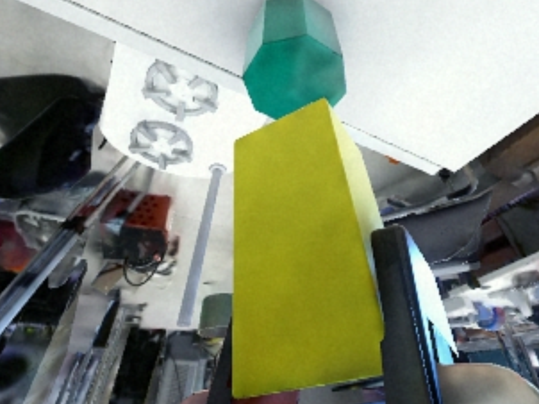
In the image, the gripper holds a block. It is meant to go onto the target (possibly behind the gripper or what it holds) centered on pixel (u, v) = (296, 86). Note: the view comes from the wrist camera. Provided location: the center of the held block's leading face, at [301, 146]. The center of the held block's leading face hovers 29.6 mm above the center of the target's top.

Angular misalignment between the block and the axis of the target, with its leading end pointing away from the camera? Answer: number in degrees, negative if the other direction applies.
-5.6
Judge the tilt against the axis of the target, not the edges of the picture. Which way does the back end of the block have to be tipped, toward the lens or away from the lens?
Toward the lens
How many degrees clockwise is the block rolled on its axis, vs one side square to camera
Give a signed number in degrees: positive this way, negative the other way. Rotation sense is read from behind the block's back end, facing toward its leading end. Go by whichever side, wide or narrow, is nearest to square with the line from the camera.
-22.1
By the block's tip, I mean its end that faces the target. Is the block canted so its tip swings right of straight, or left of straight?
Left
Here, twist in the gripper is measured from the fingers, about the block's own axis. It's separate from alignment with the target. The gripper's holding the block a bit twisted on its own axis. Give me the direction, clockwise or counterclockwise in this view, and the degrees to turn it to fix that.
Counterclockwise, 5.0°
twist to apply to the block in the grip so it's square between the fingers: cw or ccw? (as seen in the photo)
ccw
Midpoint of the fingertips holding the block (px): [334, 268]
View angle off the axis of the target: 34.6°
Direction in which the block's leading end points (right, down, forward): [-0.13, -0.79, 0.60]
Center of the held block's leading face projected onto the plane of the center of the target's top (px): [297, 90]
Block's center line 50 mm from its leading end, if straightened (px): [312, 322]
